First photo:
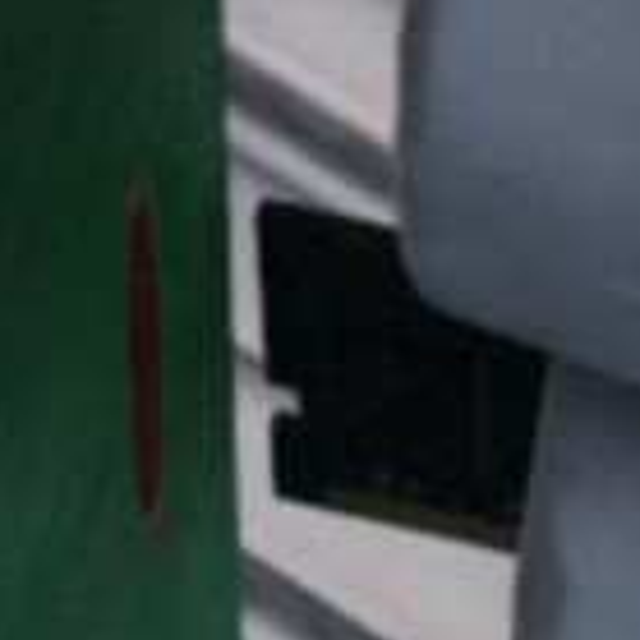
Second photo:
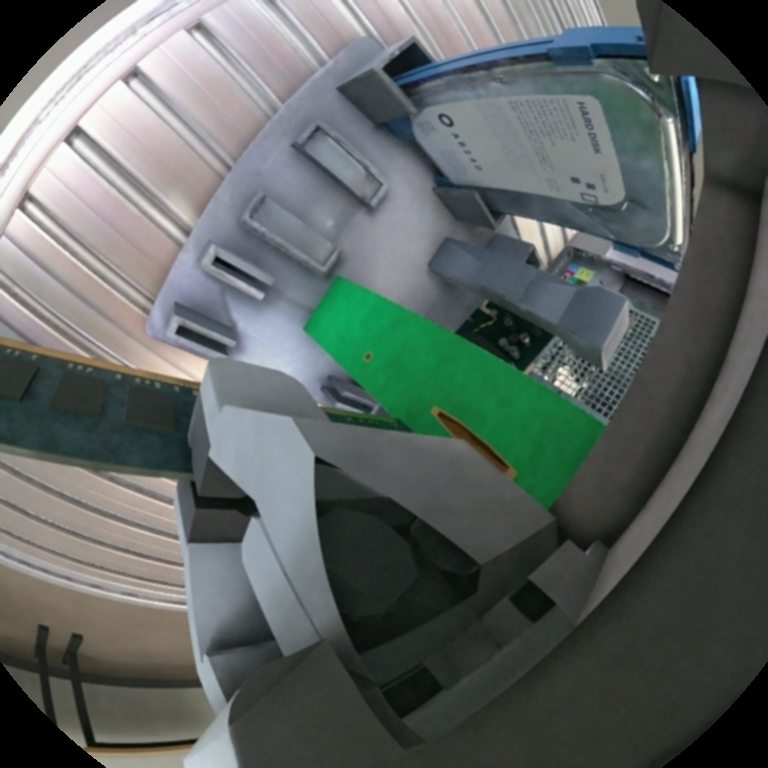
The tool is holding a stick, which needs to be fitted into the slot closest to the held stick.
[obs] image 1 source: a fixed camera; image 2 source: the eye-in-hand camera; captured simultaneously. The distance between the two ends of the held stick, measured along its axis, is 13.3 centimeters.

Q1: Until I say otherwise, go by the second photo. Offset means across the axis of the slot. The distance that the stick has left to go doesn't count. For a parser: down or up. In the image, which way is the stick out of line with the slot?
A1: down
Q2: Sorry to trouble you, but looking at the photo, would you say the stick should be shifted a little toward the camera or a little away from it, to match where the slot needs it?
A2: toward
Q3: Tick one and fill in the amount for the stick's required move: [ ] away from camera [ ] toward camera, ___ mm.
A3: Toward camera, 13.4 mm
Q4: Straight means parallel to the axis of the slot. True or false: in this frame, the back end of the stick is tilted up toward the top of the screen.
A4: False
